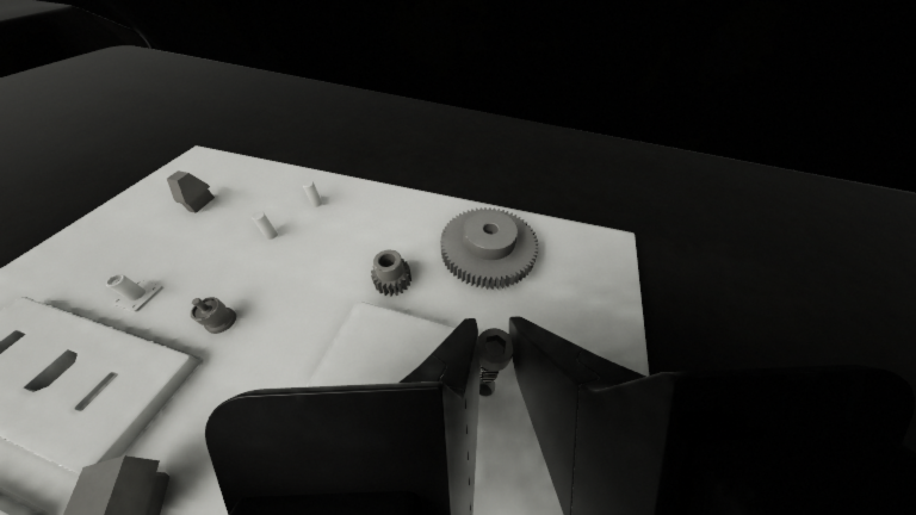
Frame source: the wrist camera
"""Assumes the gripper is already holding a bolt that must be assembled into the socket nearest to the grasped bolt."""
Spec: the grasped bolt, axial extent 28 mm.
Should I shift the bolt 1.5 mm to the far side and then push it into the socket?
No. That move goes the wrong way. Shift the bolt 1.5 mm to the near side. Then guide it straight in.
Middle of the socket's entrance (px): (485, 385)
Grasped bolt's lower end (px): (487, 372)
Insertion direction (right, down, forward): [-0.01, 0.63, 0.77]
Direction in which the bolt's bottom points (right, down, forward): [-0.01, 0.63, 0.78]
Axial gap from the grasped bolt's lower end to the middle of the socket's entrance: 12.3 mm
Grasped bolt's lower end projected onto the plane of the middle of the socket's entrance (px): (485, 381)
